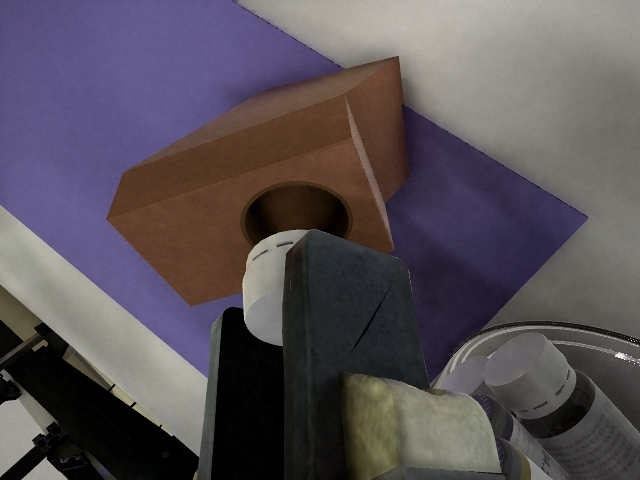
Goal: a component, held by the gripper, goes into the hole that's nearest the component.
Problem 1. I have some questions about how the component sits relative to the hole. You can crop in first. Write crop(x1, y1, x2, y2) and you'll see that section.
crop(210, 130, 400, 320)
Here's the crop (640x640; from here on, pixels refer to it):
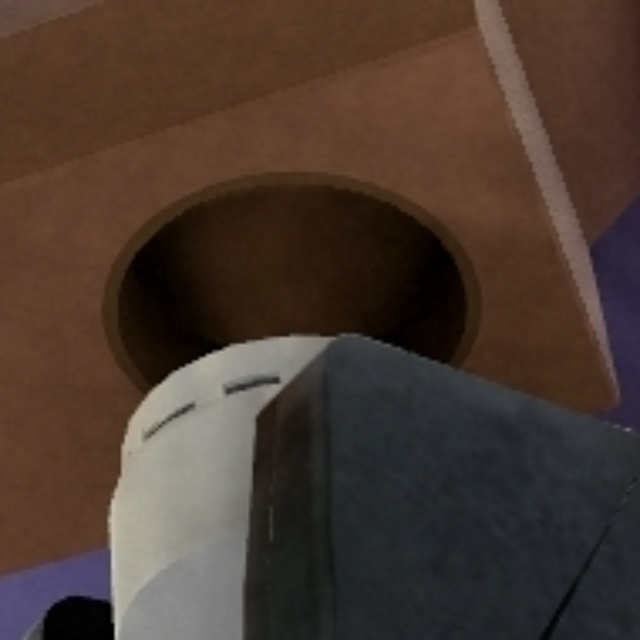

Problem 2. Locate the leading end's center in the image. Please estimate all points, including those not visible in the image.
(293,450)

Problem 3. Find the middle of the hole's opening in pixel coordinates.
(293,319)

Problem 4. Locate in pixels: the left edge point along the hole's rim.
(117,323)

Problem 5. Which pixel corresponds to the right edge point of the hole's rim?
(466,314)

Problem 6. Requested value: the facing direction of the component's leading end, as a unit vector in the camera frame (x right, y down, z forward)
[-0.09, -0.74, 0.66]

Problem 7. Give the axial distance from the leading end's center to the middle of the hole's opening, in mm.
13.1

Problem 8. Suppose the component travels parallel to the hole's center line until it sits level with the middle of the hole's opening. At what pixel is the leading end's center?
(289,301)

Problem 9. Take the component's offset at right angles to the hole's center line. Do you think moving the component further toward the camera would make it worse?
Yes

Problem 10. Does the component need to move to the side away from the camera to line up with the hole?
Yes

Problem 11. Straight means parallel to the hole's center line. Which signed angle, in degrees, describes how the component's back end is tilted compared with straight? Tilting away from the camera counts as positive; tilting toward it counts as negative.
+2°

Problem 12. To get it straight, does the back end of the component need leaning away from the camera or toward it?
Toward the camera
